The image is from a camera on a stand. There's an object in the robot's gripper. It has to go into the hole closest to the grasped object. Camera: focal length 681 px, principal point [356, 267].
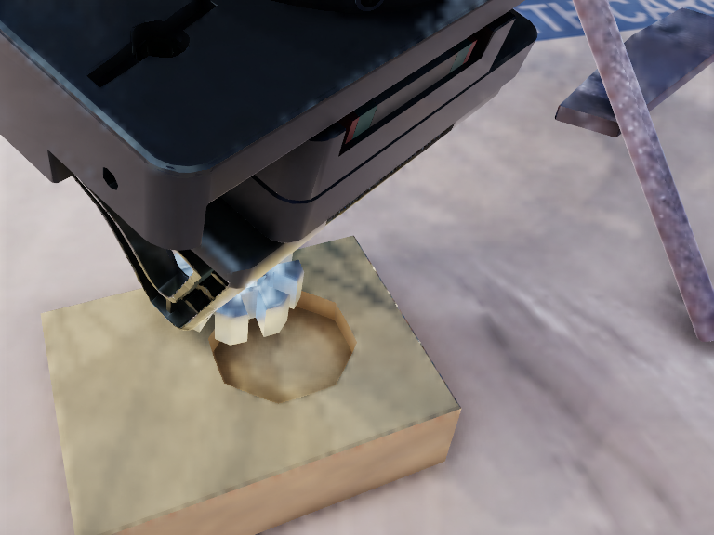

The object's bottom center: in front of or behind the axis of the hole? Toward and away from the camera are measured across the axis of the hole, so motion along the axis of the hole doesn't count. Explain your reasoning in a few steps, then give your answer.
Bottom at [237, 294], hole at [283, 340]
Gap along the axis ≈ 4.1 mm
Pushed straight in, it lands at [238, 304]
Its miss has a component of 38.8 px away from the viewer
Scale that way ≈ 2.94 px/mm
Offset = 38.8 / 2.94 = 13.2 mm
Answer: behind

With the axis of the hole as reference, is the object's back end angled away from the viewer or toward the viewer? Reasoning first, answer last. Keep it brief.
If it were straight, the object would be seen about 43° from end-on
It's seen about 38° from end-on
Its back end leans 43 - 38 = 5° toward the viewer, so its bottom points away from the viewer
Answer: toward

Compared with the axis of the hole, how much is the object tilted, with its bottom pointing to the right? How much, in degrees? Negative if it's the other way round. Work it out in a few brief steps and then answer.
Bottom at [237, 294]
10 mm back along its center line: [238, 269]
If it were straight, that would be at [234, 267]
The difference has a component of 3.2 px to the right
At about 4.05 px/mm, that's 3.2 / 4.05 = 0.8 mm
Its back end leans asin(0.8 / 10) = 5° that way, so its bottom points to the left
Answer: -5

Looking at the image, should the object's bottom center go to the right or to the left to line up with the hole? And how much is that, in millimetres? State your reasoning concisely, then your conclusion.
Bottom at [237, 294], hole at [283, 340]
Gap along the axis ≈ 4.1 mm
Pushed straight in, it lands at [238, 304]
Its miss has a component of 42.9 px to the left
Scale that way ≈ 3.88 px/mm
Offset = 42.9 / 3.88 = 11.1 mm
Answer: right, 11.1 mm

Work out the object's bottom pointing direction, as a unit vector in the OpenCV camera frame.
[-0.15, 0.65, 0.75]

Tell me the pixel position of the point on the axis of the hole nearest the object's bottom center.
[282, 330]
